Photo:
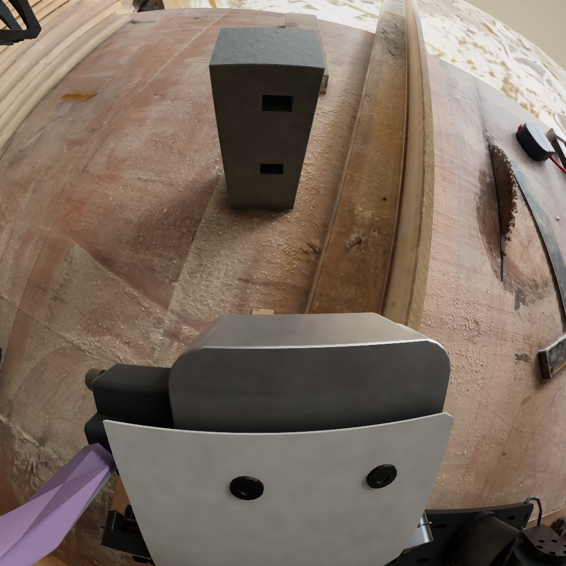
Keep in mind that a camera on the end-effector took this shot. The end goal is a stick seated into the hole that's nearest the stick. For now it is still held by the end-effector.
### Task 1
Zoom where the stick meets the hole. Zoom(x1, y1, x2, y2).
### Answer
zoom(160, 60, 450, 350)
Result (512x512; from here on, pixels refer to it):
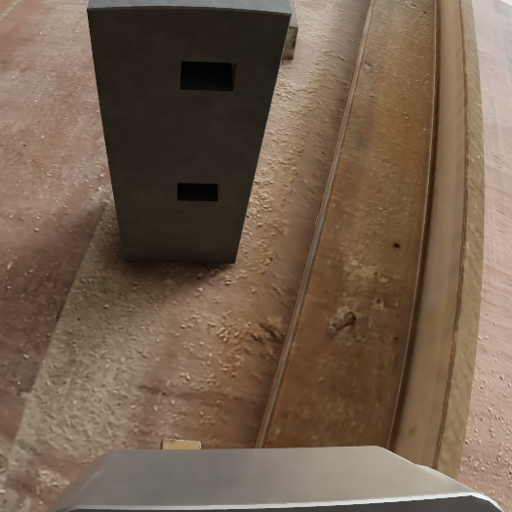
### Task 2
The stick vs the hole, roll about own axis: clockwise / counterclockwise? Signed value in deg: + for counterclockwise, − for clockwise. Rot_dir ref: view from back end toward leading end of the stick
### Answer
-6
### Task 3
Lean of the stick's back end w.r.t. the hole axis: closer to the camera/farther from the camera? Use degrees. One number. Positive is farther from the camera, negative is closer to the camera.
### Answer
-1
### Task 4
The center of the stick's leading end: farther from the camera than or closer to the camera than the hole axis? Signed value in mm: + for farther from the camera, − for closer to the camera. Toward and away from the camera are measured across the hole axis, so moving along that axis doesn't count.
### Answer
-11
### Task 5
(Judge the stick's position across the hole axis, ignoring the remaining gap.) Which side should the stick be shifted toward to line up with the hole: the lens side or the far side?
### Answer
the far side
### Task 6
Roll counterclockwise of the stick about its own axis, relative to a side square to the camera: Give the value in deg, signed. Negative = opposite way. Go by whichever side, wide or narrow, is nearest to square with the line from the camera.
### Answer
-6
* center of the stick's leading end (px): (179, 440)
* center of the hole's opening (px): (198, 192)
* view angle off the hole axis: 52°
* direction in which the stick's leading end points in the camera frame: [-0.02, -0.96, 0.28]
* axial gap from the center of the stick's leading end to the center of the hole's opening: 106 mm
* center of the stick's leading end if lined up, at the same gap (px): (200, 446)
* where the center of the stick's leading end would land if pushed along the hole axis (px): (181, 175)
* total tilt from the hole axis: 1°
